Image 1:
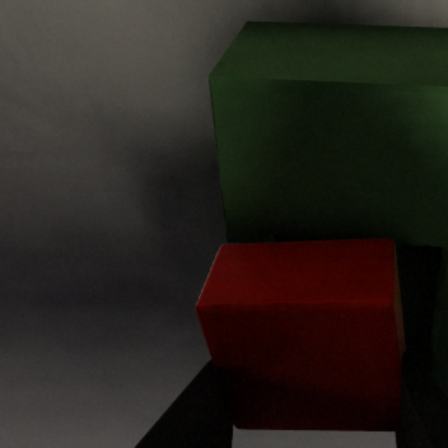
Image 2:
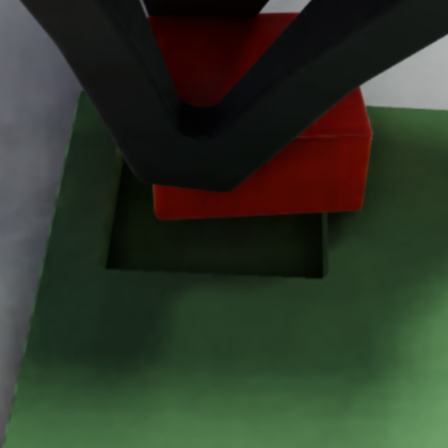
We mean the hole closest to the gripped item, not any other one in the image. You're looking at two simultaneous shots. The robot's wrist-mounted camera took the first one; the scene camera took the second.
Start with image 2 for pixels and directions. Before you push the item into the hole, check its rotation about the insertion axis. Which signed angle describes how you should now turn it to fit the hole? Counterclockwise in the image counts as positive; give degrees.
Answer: -7.7°
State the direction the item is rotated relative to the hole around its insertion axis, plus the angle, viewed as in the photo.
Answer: counterclockwise, 7.7°
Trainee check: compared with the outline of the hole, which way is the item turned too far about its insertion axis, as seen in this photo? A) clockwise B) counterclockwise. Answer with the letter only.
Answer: B
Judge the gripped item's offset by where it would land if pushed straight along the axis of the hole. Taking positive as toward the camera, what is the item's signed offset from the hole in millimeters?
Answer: -6 mm
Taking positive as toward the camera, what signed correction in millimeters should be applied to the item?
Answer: +6 mm
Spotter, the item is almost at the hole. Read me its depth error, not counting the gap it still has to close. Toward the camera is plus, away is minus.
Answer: -6 mm
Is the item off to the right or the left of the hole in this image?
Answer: The right
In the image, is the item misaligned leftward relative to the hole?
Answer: No
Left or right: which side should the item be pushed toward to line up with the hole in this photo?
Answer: left
